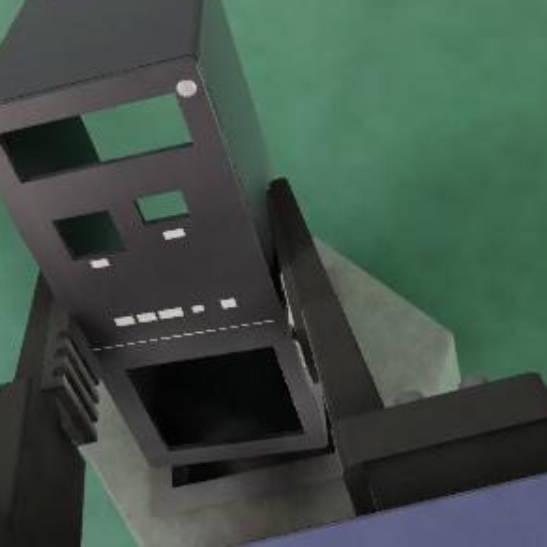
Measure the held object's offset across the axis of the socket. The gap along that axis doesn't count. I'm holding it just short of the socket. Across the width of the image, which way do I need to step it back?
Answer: To the right.

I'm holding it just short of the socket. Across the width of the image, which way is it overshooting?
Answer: To the left.

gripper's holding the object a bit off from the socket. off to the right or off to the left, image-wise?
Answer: to the left

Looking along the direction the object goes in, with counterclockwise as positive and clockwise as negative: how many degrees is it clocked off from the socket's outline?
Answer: -5.8°

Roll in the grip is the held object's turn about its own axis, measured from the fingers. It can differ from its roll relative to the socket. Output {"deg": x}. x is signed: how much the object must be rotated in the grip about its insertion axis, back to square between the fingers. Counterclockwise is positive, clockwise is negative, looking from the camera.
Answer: {"deg": 7.0}
